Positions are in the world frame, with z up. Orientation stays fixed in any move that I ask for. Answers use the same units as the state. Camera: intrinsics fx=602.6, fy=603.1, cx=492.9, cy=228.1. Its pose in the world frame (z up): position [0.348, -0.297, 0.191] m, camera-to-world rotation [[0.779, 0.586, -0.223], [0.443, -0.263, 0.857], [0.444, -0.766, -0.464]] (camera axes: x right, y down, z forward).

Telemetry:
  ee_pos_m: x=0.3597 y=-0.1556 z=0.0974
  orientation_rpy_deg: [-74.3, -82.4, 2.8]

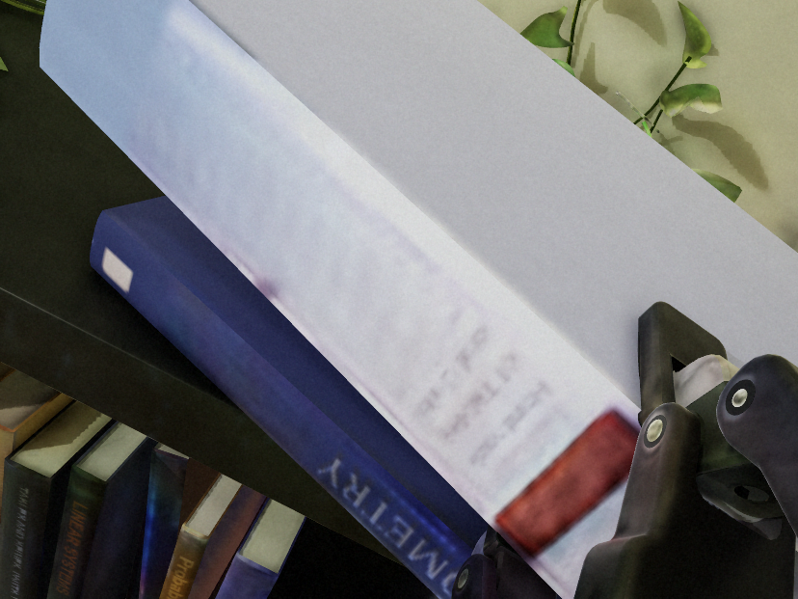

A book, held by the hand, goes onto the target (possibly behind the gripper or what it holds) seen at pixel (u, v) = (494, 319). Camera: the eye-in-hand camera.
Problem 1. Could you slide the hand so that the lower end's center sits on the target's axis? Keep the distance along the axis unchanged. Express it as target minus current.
x=0.0150 y=0.0284 z=0.0000
